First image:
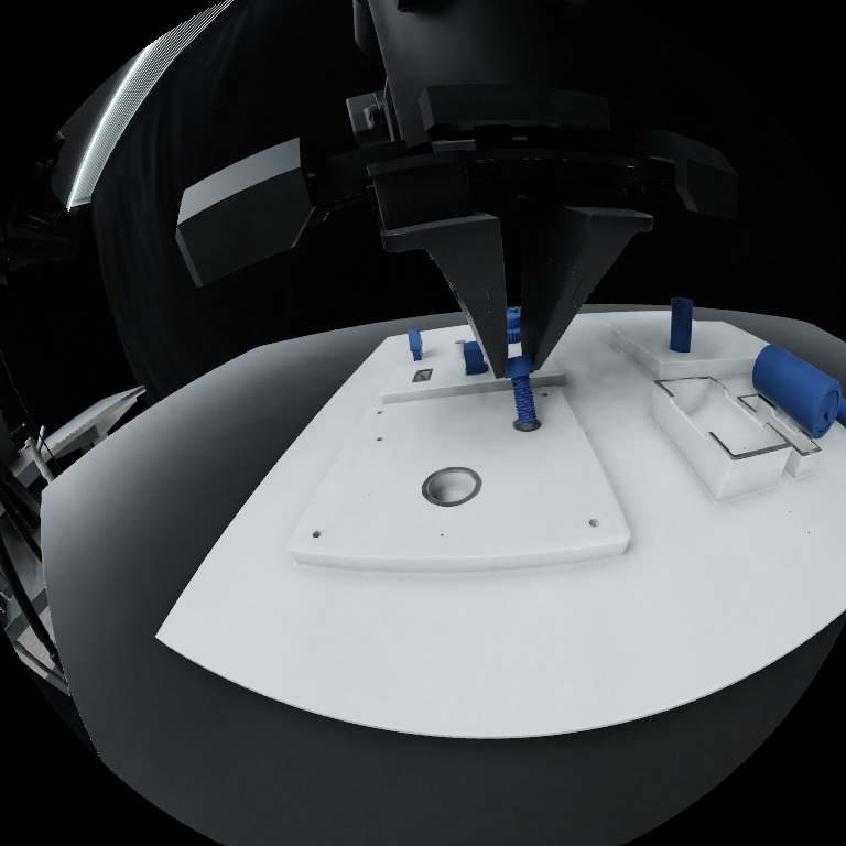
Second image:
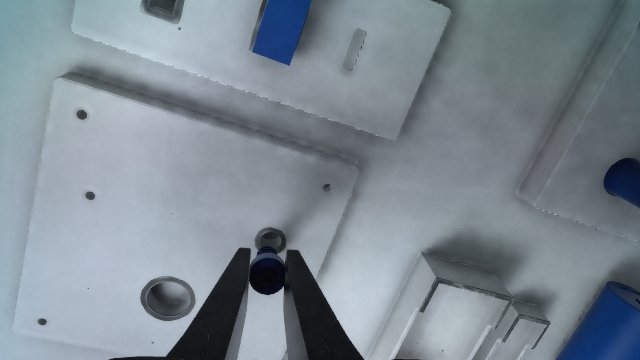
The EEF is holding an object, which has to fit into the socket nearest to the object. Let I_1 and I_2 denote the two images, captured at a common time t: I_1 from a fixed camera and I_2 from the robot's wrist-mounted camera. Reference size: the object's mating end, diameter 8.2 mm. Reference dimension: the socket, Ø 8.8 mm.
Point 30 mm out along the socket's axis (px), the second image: x=271, y=285
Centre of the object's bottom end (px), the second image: x=266, y=256
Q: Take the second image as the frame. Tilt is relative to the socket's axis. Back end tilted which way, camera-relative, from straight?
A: Toward the camera.
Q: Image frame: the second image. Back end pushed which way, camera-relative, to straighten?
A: Away from the camera.
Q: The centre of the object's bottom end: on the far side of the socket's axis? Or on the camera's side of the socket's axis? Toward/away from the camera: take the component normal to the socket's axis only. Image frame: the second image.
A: Far side
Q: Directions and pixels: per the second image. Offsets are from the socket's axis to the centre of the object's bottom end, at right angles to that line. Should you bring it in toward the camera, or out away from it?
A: In toward the camera
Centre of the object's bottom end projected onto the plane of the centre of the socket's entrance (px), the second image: x=266, y=251
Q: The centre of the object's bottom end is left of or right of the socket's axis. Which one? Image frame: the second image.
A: Left
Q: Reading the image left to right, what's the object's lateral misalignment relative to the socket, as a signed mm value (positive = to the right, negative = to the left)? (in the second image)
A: -2 mm
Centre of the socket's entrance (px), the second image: x=270, y=241
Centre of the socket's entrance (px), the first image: x=526, y=424
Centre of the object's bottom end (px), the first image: x=527, y=422
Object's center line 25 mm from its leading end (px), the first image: x=516, y=364
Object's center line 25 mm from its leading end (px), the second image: x=267, y=273
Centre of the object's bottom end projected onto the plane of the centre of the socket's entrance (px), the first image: x=528, y=429
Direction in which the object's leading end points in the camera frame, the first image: [0.23, 0.96, 0.16]
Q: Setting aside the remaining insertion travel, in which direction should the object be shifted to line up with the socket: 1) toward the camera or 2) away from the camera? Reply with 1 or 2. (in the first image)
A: 2
